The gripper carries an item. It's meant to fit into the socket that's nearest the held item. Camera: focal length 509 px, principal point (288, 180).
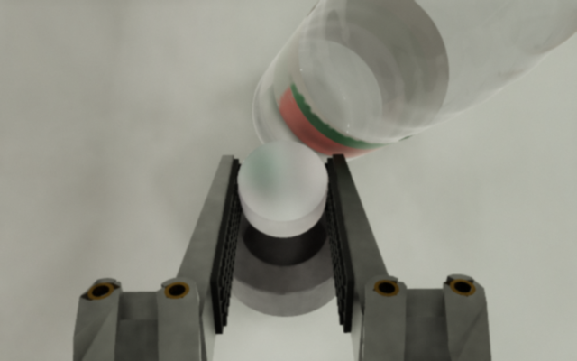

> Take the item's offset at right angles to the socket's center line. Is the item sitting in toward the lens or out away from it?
out
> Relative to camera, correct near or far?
Near
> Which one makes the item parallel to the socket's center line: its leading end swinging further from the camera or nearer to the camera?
Nearer
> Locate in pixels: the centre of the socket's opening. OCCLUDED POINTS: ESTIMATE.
(284, 226)
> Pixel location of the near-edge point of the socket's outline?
(286, 266)
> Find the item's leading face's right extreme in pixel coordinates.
(325, 197)
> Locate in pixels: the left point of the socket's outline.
(240, 228)
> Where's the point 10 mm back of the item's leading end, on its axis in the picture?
(283, 188)
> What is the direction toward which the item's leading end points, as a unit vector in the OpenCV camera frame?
[0.00, 0.42, 0.91]
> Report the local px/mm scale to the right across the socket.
2.4
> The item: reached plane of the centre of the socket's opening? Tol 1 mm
No
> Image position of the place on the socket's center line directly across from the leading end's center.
(283, 202)
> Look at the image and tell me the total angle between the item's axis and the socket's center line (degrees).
12
